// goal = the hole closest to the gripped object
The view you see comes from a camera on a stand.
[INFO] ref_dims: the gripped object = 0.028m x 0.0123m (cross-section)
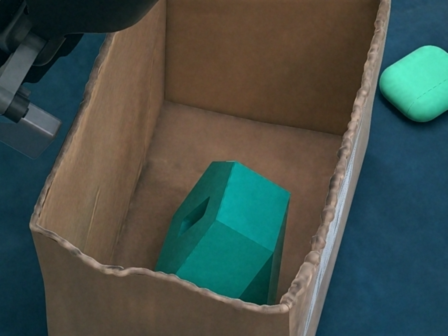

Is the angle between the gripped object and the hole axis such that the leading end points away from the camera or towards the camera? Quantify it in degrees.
0.6 degrees towards
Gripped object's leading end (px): (49, 141)
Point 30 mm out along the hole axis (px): (144, 189)

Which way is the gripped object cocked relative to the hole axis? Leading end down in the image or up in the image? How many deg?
0.2 degrees down
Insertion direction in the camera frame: [0.83, 0.48, 0.27]

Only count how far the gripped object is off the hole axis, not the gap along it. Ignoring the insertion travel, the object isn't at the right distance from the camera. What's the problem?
It's too close to the camera.

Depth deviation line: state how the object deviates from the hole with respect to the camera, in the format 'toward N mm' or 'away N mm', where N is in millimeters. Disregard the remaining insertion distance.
toward 5.0 mm
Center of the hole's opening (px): (193, 217)

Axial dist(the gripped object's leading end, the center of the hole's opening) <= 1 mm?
No
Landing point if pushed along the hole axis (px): (193, 223)
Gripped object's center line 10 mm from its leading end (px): (32, 131)
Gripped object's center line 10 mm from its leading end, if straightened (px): (32, 131)
